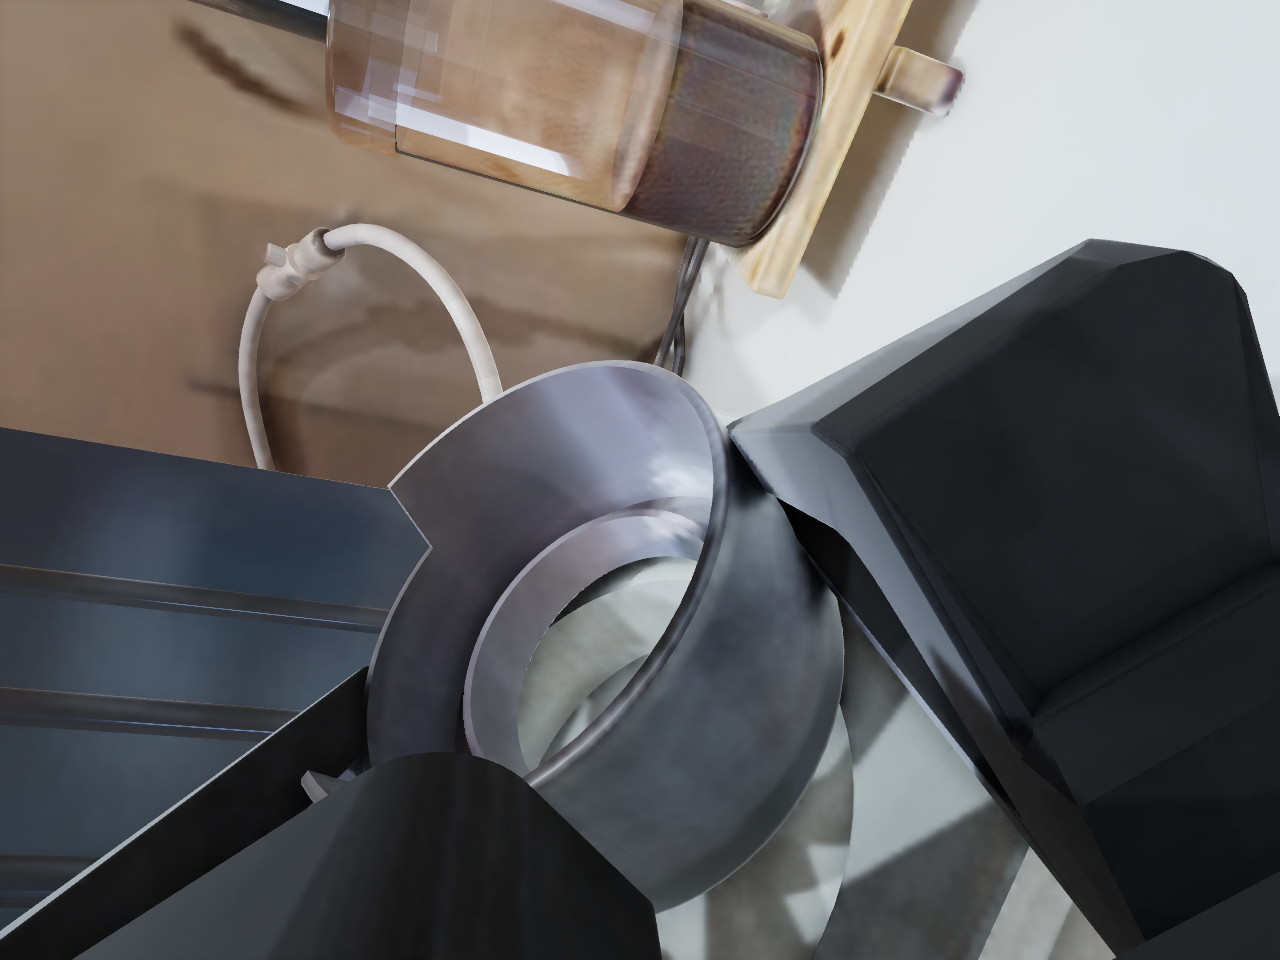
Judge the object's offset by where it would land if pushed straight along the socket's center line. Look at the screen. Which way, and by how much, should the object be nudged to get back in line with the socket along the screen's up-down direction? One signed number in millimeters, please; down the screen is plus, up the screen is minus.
+15.3 mm

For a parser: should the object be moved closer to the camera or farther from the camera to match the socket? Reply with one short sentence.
It should be moved closer to the camera.

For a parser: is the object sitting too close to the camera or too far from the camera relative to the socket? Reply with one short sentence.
It is too far from the camera.
